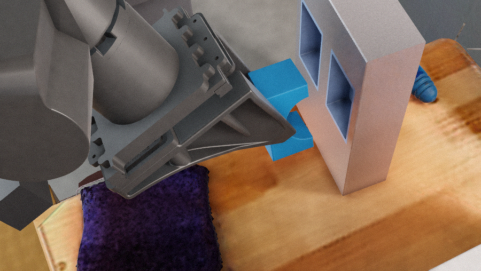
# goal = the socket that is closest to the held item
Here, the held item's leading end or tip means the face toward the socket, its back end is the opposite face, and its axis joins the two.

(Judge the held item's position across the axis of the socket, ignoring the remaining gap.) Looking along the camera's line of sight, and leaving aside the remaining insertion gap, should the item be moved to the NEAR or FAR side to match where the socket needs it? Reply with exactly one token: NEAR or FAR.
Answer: FAR

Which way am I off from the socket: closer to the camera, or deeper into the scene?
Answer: Closer to the camera.

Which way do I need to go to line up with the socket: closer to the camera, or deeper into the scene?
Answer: Deeper into the scene.

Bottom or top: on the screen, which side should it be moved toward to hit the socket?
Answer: bottom

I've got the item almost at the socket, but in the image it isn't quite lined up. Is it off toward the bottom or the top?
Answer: top
